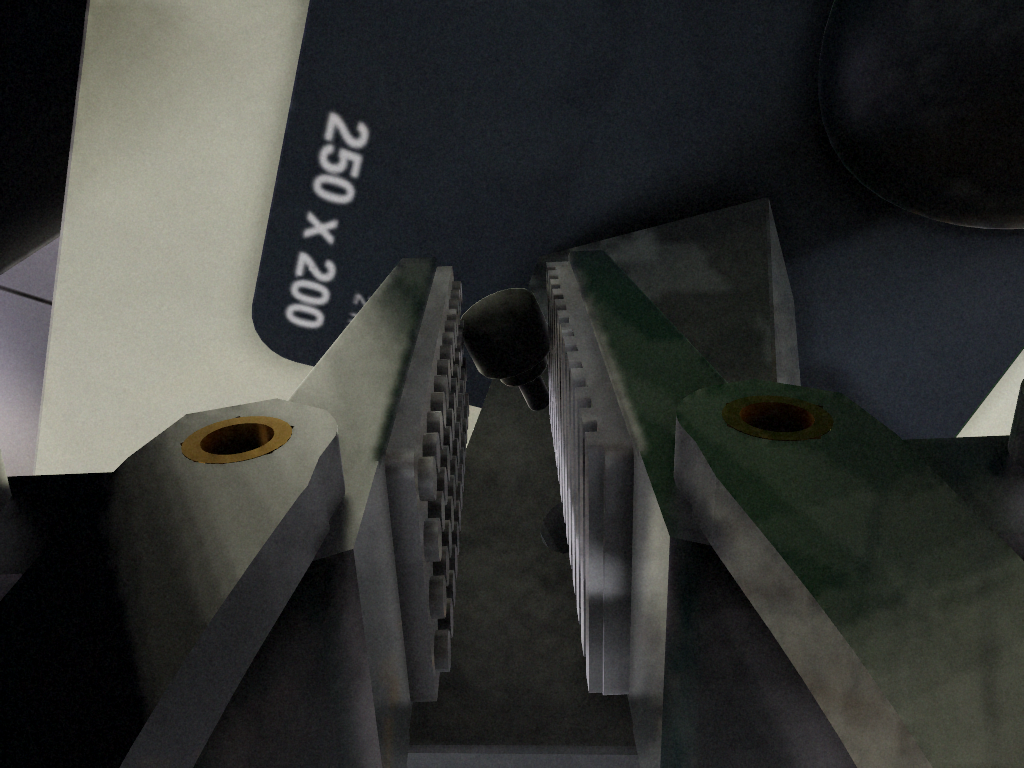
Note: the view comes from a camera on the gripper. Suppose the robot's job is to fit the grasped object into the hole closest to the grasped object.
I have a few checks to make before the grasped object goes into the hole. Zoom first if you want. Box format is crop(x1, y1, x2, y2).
crop(320, 220, 760, 660)
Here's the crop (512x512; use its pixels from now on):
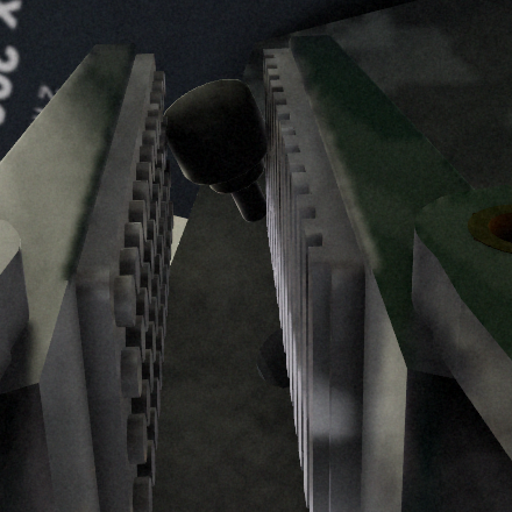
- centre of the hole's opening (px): (299, 351)
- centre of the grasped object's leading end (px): (257, 214)
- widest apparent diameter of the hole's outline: 92 px
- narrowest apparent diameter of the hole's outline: 63 px
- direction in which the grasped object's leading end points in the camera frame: [0.39, 0.76, 0.53]
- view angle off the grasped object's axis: 56.0°
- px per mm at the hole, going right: 7.9
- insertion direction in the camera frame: [0.38, 0.76, 0.52]
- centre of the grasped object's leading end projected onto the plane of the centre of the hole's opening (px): (312, 328)
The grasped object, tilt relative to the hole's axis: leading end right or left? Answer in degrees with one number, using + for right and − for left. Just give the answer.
+0.4
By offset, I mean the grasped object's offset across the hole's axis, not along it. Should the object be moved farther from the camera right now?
No
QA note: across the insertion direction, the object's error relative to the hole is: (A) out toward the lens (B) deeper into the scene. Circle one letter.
B
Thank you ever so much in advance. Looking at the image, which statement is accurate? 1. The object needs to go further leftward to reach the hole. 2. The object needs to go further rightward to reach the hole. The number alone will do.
1
